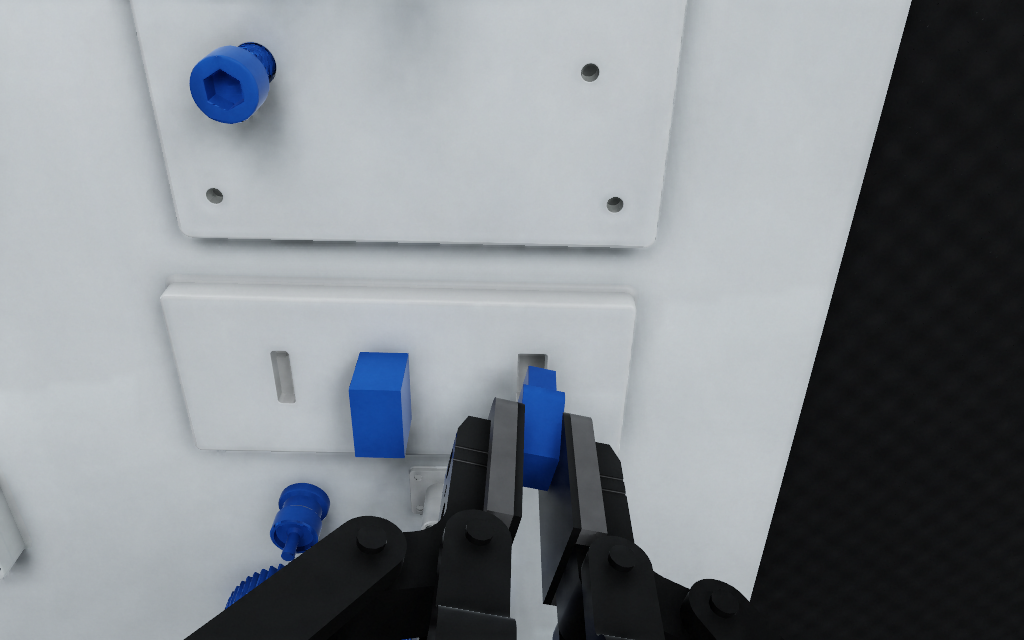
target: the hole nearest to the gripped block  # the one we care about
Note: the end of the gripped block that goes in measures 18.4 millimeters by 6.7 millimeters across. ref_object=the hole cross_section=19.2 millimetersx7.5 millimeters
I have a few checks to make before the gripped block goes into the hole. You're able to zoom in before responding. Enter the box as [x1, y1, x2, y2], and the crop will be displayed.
[410, 280, 660, 530]
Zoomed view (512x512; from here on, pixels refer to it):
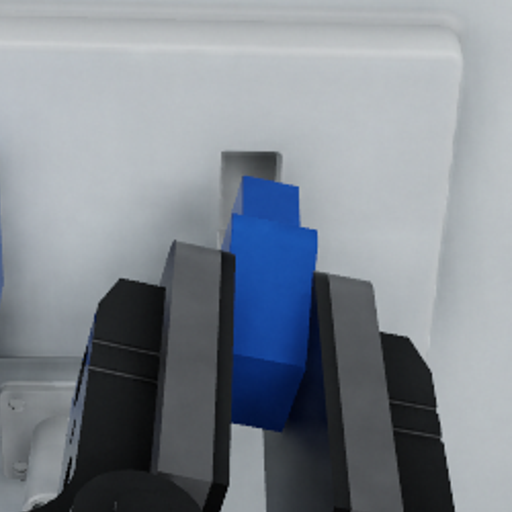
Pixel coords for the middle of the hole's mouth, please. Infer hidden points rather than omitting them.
[249, 215]
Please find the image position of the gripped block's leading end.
[251, 241]
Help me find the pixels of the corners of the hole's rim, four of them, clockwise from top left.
[220, 152], [280, 153], [277, 275], [219, 275]
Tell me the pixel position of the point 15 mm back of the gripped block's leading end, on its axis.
[252, 325]
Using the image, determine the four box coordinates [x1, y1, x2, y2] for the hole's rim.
[219, 152, 280, 275]
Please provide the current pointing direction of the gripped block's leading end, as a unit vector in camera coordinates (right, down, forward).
[0.02, -0.54, 0.84]
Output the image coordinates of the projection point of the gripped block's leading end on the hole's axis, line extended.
[250, 274]
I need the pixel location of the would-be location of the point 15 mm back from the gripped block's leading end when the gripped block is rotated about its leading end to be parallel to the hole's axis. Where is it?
[253, 324]
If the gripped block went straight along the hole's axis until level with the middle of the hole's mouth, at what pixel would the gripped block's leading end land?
[250, 183]
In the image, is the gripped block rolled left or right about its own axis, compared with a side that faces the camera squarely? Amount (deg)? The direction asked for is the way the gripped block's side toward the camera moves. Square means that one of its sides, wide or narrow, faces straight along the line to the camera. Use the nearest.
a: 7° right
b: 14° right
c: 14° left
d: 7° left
b
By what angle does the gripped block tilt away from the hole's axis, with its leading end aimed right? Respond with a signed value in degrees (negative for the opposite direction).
1
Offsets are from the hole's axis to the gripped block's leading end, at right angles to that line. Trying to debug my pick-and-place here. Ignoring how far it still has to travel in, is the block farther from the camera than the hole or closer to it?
Closer
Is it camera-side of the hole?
Yes.
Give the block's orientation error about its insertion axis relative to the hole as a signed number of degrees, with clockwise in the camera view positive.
13°
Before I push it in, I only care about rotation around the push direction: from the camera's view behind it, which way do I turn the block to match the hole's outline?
Counterclockwise
